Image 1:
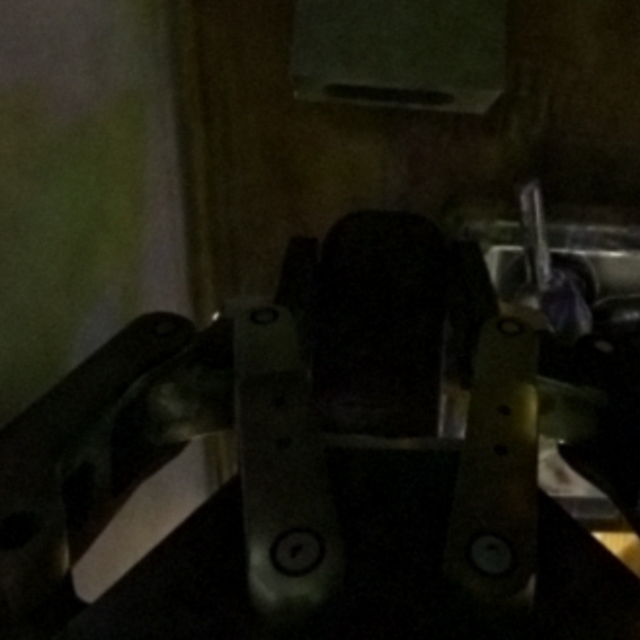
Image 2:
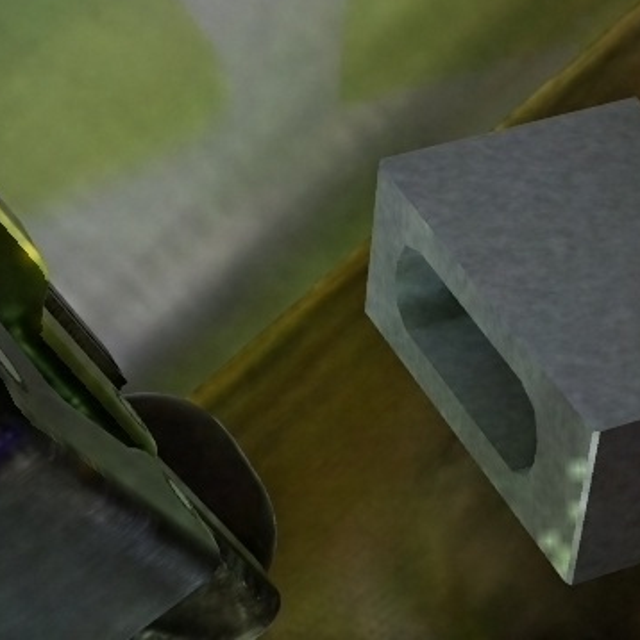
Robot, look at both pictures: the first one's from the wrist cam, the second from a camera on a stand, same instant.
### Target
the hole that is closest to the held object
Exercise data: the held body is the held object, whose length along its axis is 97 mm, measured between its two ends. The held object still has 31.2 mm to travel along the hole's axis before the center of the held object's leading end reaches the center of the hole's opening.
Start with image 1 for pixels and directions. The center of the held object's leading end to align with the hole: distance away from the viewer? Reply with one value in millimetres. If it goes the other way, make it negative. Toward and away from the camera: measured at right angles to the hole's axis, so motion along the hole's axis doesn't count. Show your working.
Image 1: leading end at (388, 209), hole at (388, 95)
Image 2: leading end at (250, 468), hole at (463, 357)
Let g be the gap along the axis, d the offset away from image 1's camera, and s the offset to the right in image 1
s ≈ 2.0 mm
In image 1 it looks 31.8 mm out along the axis: 0.96 g + 0.26 d = 31.8
In image 2 it looks 6.2 mm across the axis (down is positive): 0.73 d + 0.69 s = 6.2
Solving: g = 31.3 mm, d = 6.6 mm
Answer: -6.6
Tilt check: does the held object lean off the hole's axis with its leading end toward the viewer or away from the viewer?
toward
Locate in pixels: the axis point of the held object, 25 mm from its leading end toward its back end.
(381, 301)
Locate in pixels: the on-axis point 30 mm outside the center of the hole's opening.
(381, 202)
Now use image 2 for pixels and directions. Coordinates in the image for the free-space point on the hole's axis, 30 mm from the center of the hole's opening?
(252, 416)
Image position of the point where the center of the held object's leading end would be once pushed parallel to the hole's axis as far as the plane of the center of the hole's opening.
(466, 405)
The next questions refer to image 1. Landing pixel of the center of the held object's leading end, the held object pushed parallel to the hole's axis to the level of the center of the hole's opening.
(395, 101)
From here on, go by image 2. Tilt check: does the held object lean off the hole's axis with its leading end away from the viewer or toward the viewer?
toward
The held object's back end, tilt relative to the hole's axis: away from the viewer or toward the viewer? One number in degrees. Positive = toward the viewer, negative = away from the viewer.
-8
